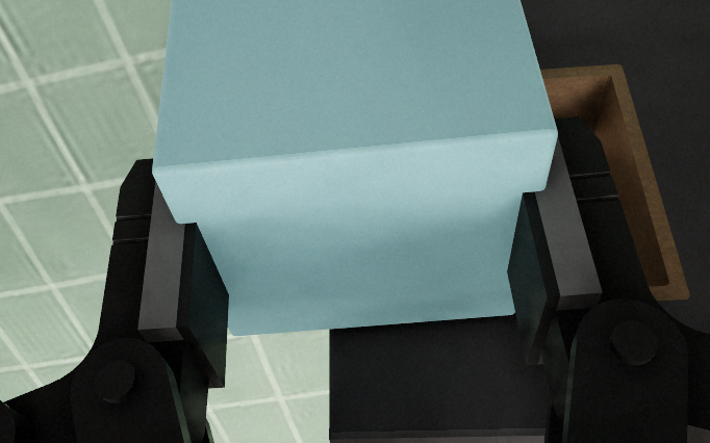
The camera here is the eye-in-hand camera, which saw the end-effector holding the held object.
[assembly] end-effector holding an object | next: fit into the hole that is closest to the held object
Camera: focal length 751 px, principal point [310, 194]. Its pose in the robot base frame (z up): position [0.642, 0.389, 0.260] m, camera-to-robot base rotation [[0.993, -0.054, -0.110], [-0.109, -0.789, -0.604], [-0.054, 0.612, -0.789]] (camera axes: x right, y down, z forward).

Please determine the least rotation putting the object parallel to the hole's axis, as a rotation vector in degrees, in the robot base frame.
[1, 0, 0]
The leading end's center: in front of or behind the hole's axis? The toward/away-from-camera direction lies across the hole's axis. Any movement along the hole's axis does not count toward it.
In front
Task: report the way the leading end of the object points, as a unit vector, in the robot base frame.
[0.00, -0.95, -0.30]
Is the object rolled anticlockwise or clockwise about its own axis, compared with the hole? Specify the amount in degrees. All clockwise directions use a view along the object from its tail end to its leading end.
Anticlockwise, 3 deg
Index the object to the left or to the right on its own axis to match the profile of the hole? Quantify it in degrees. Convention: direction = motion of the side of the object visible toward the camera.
Left, 3 deg
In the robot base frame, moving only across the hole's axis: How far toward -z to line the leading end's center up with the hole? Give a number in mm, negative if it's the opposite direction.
9.1
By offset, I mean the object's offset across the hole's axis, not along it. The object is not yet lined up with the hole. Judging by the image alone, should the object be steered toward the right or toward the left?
Toward the right
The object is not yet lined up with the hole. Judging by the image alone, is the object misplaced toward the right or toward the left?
Toward the left
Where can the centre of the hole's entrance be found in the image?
[505, 177]
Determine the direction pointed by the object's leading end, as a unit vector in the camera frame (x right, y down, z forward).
[0.12, 0.57, 0.81]
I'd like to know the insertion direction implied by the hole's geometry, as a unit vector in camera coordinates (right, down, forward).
[0.12, 0.56, 0.82]
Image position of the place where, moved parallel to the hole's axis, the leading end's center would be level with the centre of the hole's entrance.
[363, 223]
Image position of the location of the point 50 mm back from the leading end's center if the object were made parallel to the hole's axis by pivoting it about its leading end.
[339, 20]
